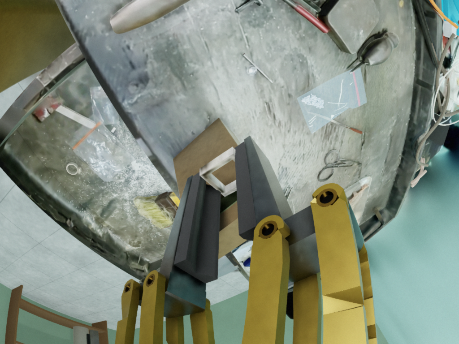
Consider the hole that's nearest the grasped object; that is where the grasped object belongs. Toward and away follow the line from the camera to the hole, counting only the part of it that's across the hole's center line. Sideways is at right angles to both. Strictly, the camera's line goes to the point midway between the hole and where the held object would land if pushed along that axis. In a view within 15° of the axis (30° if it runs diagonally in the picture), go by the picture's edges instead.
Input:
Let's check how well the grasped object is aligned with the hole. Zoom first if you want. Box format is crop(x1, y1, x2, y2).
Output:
crop(200, 120, 330, 250)
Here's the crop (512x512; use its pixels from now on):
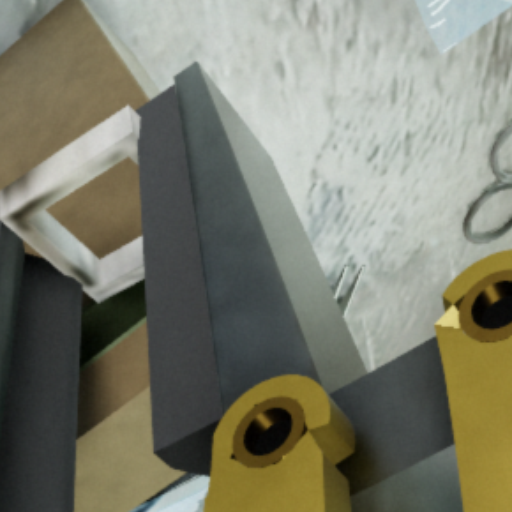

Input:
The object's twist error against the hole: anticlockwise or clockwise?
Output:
The twist error is clockwise.

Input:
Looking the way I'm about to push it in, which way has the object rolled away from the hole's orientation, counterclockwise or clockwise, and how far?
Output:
Clockwise, 15°.

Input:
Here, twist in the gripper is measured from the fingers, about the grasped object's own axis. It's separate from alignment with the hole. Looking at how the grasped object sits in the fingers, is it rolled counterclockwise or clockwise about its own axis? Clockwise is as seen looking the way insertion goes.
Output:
clockwise

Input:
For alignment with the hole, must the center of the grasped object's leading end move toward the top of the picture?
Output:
no

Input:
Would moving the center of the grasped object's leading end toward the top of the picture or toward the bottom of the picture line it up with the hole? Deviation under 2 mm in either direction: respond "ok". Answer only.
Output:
down

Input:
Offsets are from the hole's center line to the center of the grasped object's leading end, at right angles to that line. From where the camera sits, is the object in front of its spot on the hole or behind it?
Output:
in front

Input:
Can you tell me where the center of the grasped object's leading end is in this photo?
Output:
[161, 255]

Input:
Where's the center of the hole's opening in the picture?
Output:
[111, 316]

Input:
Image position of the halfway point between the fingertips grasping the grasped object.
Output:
[107, 201]

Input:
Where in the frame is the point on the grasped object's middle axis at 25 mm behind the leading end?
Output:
[67, 177]

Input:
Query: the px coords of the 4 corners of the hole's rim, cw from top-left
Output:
[35, 351], [173, 240], [194, 278], [49, 391]

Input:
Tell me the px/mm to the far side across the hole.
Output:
4.0

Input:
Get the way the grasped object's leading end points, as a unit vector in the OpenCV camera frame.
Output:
[0.60, 0.51, 0.62]

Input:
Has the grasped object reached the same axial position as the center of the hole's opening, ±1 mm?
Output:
yes

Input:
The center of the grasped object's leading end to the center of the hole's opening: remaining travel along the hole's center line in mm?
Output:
0.5 mm

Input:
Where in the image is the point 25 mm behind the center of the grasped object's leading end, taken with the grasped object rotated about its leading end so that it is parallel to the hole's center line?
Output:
[71, 176]

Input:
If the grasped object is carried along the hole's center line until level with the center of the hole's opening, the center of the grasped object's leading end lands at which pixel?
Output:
[162, 256]
